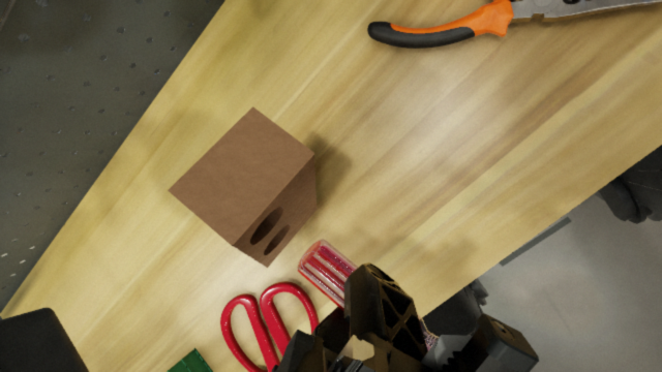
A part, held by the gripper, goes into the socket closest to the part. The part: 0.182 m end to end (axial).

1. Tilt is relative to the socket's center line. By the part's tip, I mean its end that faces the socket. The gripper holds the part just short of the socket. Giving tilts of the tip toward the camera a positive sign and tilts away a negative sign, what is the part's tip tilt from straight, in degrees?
-7°
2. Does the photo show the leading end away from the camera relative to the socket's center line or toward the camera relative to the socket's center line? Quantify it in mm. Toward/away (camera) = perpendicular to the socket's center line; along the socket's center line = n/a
Unclear from this view: somewhere between 5 mm toward and 5 mm away. I'd look again from closer, or from another side.
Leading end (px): [308, 253]
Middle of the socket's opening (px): [267, 225]
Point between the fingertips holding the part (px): [359, 284]
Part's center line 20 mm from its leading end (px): [338, 277]
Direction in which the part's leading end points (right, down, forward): [-0.77, -0.56, 0.30]
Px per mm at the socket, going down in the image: 1.9
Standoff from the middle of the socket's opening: 27 mm
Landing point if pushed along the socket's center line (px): [270, 221]
